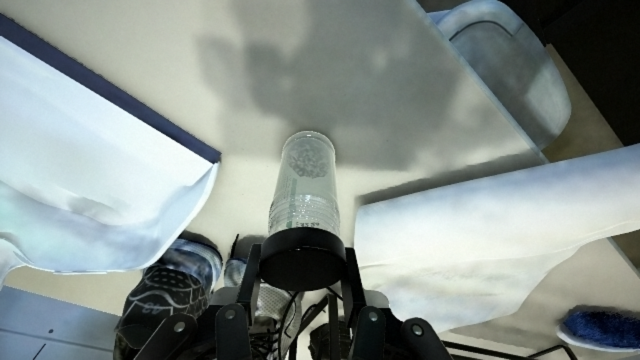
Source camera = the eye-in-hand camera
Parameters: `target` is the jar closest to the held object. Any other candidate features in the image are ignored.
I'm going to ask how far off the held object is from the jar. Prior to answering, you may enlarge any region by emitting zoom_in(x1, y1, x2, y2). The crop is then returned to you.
zoom_in(220, 170, 350, 300)
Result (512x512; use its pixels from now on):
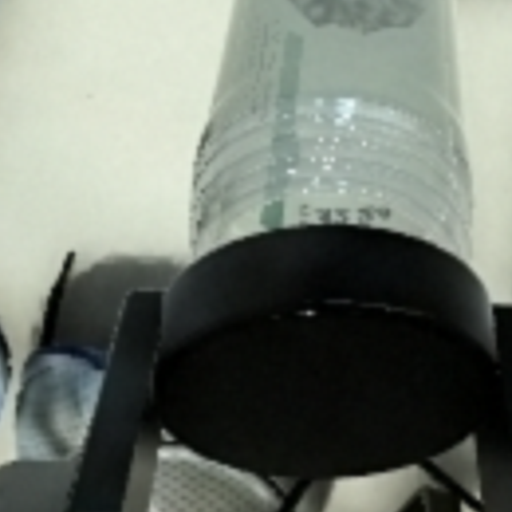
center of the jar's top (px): [327, 278]
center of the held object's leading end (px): [326, 323]
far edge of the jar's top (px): [322, 358]
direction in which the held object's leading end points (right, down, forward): [-0.05, -0.68, 0.73]
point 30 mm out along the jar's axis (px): [316, 458]
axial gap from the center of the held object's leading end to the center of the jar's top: 9 mm
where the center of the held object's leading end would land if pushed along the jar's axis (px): [329, 278]
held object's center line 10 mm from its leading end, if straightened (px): [323, 382]
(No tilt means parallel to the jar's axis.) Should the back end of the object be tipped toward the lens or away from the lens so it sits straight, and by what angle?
Toward the lens, 4°
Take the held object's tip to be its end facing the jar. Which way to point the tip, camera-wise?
Away from the camera.
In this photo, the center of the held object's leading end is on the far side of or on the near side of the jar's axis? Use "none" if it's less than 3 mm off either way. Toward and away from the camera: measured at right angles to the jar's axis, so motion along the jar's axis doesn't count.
none
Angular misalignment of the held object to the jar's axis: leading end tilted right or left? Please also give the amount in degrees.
left, 3°
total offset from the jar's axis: 0 mm
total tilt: 5°
